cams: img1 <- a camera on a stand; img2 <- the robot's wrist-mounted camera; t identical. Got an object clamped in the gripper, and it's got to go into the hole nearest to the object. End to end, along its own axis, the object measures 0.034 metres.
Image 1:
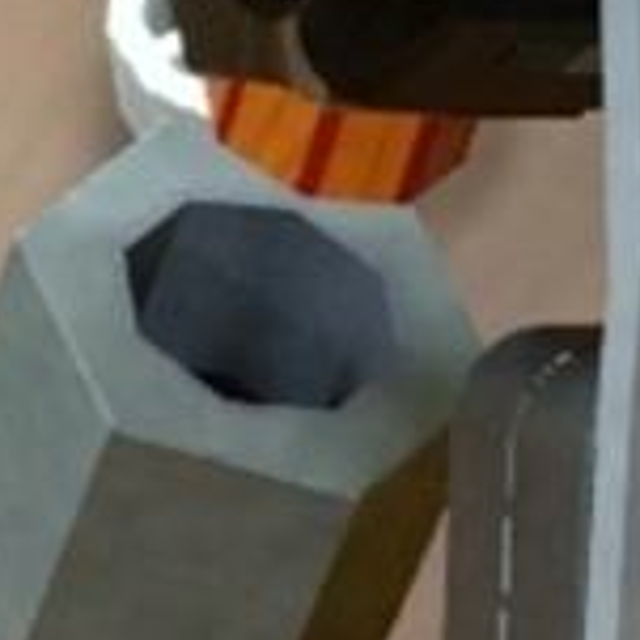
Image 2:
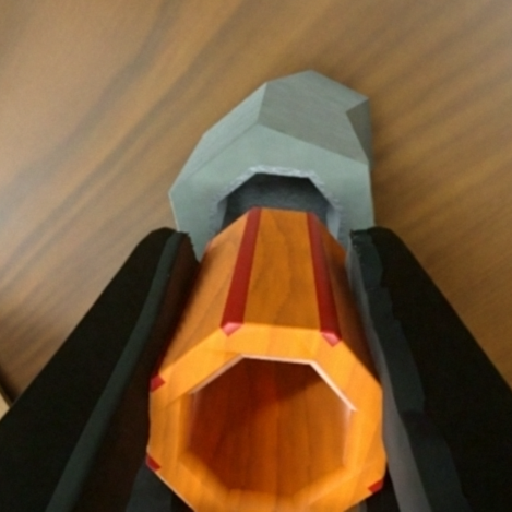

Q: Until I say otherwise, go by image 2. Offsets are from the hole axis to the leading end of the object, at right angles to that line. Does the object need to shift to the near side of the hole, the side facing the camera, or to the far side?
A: far

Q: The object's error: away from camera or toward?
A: Toward the camera.

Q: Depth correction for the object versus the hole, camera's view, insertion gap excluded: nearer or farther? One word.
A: farther

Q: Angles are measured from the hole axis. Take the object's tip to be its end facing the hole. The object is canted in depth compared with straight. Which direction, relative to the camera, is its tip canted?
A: Away from the camera

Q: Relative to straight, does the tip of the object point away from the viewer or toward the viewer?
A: away
